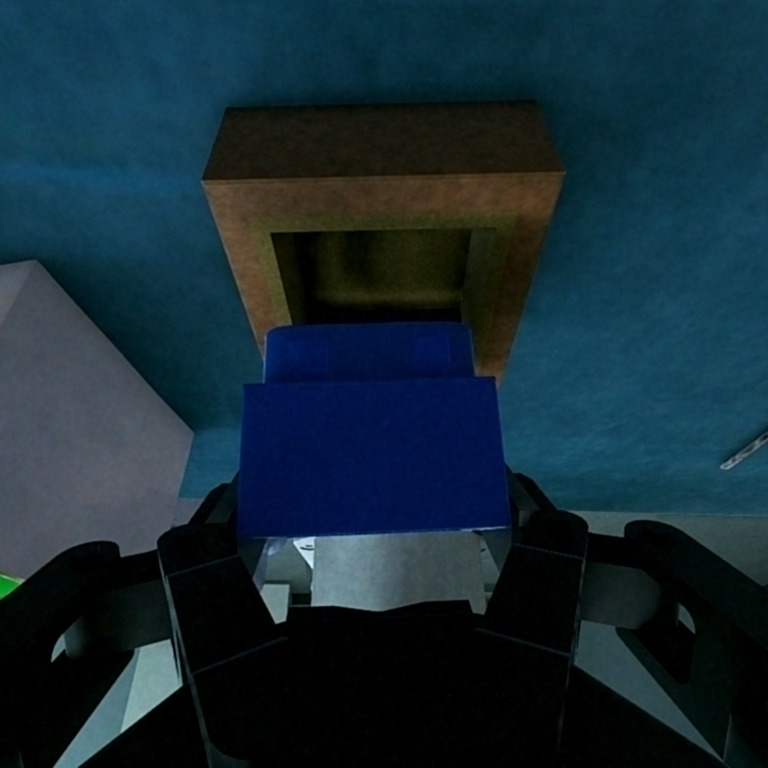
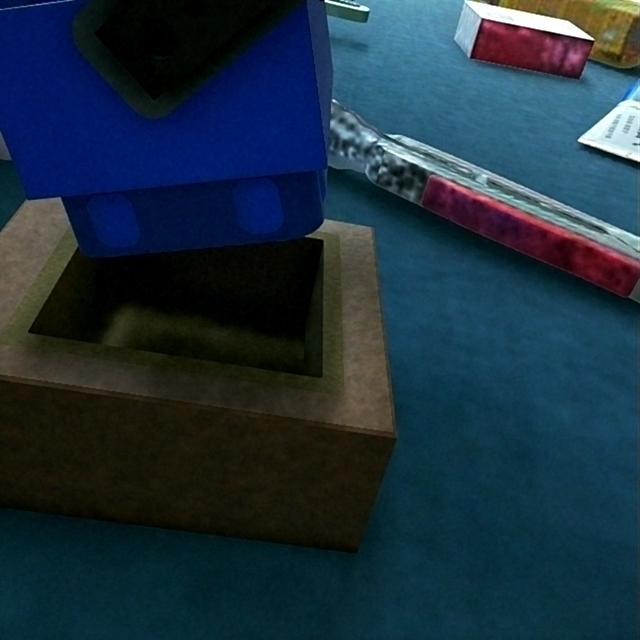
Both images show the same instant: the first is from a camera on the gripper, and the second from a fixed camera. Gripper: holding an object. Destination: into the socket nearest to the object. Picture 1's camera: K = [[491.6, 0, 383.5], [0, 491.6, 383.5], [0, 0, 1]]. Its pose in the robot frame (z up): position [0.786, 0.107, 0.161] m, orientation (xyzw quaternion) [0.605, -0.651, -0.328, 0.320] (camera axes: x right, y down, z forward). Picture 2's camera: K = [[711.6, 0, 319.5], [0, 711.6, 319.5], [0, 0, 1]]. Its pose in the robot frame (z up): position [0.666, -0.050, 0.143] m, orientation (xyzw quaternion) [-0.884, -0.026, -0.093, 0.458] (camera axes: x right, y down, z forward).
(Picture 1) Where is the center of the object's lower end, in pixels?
[369, 359]
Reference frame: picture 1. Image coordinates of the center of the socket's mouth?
[384, 309]
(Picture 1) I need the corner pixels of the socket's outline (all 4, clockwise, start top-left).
[269, 232], [497, 227], [468, 365], [303, 369]
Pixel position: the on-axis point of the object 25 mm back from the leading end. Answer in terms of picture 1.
[371, 435]
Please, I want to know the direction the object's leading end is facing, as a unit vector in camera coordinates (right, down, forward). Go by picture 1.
[-0.04, -0.95, 0.30]
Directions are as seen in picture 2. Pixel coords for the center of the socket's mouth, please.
[199, 278]
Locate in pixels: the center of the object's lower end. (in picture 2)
[215, 192]
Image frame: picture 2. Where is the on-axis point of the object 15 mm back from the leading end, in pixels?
[201, 136]
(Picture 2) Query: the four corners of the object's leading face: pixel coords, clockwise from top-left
[133, 158], [329, 137], [323, 237], [71, 261]
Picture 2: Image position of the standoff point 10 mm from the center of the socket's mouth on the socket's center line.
[203, 246]
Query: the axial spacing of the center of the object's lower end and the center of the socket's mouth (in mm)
23.2
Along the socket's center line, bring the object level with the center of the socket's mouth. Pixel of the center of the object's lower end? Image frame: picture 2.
[206, 268]
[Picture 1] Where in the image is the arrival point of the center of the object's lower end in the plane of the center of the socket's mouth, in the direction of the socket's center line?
[369, 308]
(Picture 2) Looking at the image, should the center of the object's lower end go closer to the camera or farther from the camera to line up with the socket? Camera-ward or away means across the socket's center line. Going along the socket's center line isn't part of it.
closer
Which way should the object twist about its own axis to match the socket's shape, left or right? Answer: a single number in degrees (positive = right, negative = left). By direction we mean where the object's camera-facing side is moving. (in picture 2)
1
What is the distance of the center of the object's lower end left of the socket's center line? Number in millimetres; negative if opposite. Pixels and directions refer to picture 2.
-1.4
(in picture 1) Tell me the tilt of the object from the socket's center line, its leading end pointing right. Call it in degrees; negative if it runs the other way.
-1
